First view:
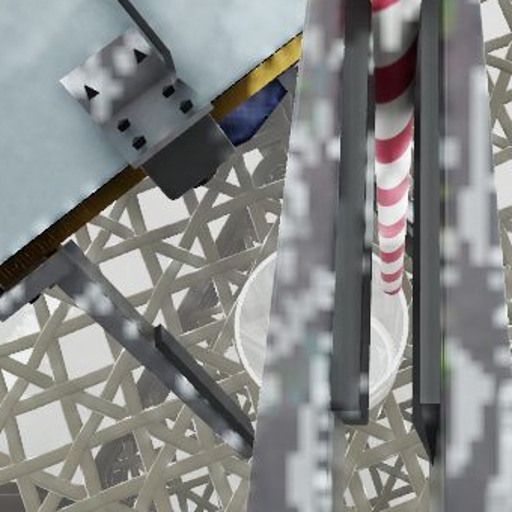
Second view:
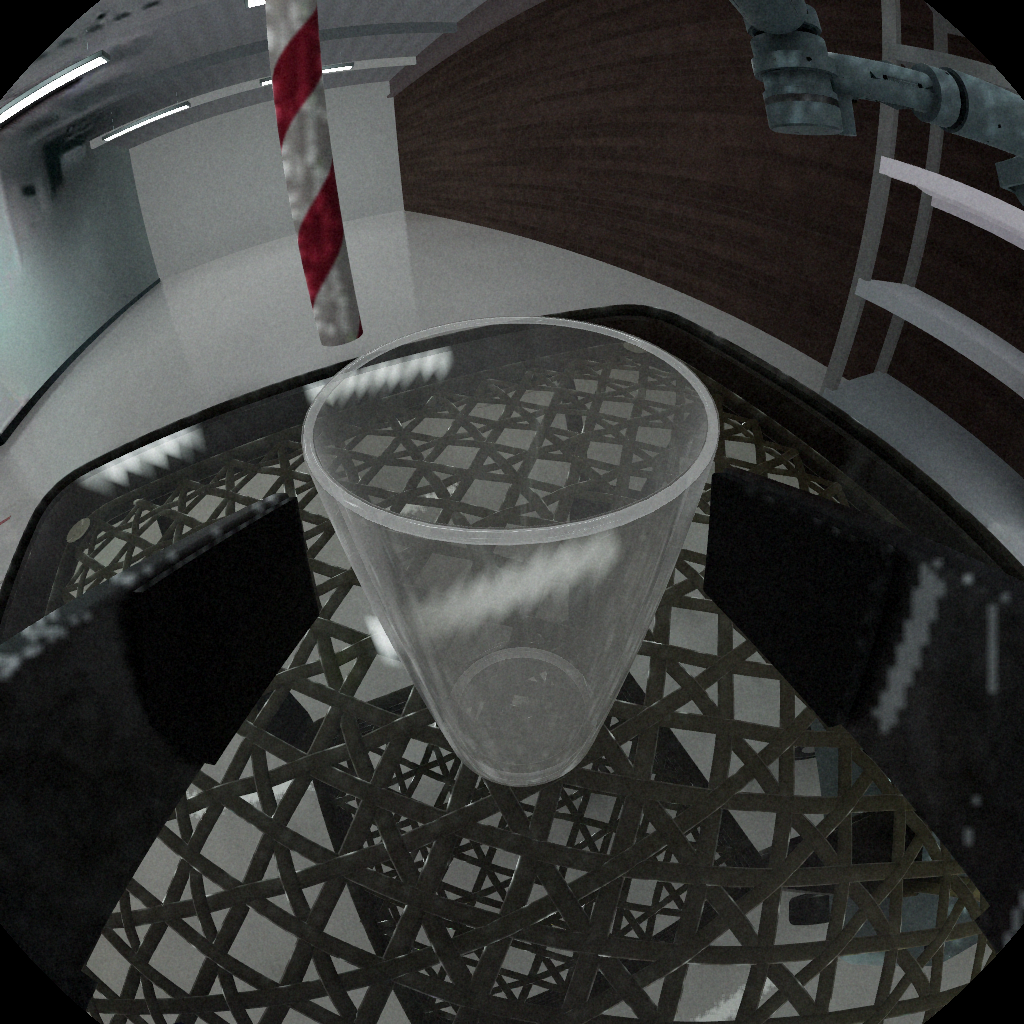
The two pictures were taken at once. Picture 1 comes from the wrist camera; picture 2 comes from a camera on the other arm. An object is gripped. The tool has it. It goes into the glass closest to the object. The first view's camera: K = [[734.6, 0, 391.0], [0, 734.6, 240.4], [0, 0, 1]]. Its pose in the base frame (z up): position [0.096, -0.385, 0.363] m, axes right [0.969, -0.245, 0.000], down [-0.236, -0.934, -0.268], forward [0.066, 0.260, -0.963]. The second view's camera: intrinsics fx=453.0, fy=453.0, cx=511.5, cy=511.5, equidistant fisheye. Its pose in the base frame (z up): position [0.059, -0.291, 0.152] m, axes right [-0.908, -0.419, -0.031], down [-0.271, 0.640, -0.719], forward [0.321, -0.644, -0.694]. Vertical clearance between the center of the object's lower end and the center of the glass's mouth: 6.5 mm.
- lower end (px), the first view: [391, 285]
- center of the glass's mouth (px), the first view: [321, 321]
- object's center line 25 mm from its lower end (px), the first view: [391, 266]
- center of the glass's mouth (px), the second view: [508, 383]
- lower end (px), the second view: [342, 337]
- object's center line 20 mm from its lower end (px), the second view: [315, 209]
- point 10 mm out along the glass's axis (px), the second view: [505, 315]
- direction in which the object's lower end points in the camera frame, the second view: [0.04, 0.71, 0.70]
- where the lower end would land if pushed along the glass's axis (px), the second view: [350, 374]
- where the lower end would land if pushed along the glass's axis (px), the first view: [391, 289]

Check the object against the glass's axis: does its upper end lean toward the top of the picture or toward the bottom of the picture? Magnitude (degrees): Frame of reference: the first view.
up, 1°

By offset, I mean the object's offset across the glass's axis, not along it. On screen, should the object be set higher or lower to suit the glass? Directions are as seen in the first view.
lower

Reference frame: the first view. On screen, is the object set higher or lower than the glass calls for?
higher

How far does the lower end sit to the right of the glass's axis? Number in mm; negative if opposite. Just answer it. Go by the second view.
-23

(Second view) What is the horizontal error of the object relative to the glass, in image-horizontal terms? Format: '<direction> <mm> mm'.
left 23 mm
